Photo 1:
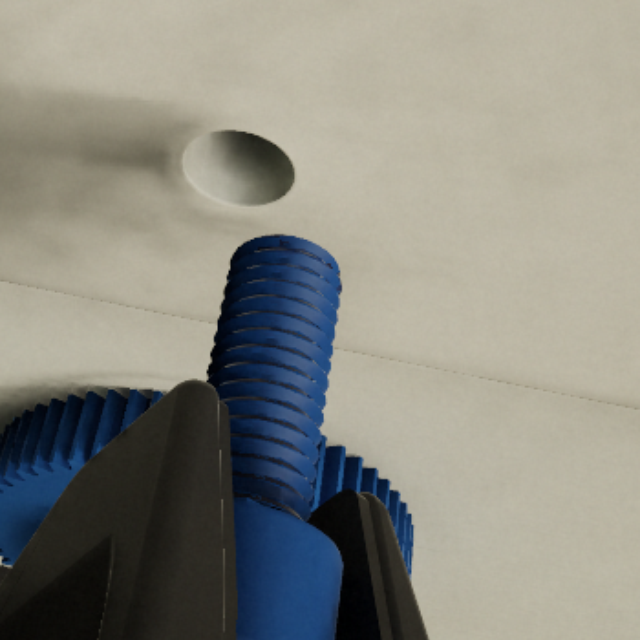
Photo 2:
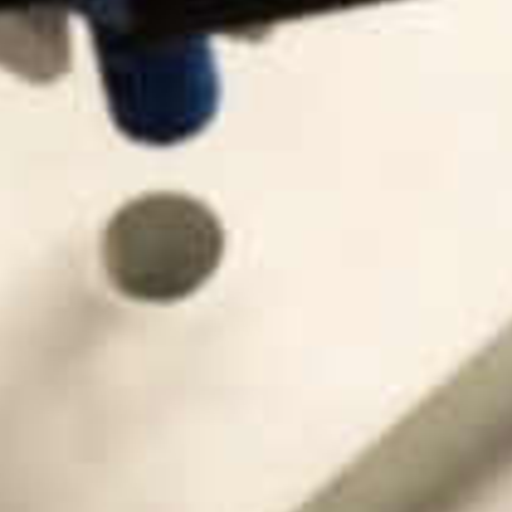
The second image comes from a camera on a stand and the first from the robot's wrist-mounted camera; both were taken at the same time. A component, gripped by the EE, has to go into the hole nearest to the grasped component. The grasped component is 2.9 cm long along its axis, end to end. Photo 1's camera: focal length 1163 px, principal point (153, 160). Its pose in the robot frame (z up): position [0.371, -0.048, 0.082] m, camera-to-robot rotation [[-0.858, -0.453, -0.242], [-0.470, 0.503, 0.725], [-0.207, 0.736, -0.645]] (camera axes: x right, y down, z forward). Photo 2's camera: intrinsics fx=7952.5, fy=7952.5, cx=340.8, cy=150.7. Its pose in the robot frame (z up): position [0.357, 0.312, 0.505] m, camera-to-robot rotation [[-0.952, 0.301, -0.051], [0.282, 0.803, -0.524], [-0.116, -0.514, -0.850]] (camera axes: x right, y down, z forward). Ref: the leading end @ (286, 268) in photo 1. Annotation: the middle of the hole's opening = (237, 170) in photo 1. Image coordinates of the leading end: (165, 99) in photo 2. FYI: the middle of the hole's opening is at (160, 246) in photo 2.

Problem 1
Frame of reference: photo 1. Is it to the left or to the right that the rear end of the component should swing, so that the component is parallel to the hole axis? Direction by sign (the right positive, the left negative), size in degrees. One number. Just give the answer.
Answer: 0

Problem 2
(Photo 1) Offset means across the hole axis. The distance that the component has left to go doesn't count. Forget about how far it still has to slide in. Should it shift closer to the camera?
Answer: No

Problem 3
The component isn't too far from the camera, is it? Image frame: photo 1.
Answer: No, it isn't.

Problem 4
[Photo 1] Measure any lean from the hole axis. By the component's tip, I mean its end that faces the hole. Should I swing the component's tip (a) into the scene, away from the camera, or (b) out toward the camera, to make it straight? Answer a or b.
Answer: a

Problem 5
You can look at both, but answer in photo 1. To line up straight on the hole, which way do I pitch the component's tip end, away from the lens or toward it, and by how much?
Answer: Away from the lens, 2°
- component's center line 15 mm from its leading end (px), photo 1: (253, 458)
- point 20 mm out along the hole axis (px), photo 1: (191, 384)
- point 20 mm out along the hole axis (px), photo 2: (121, 100)
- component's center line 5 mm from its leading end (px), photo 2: (156, 63)
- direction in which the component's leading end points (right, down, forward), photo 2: [0.10, 0.49, 0.86]
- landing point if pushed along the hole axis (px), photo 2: (185, 178)
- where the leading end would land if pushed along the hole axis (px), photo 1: (304, 158)
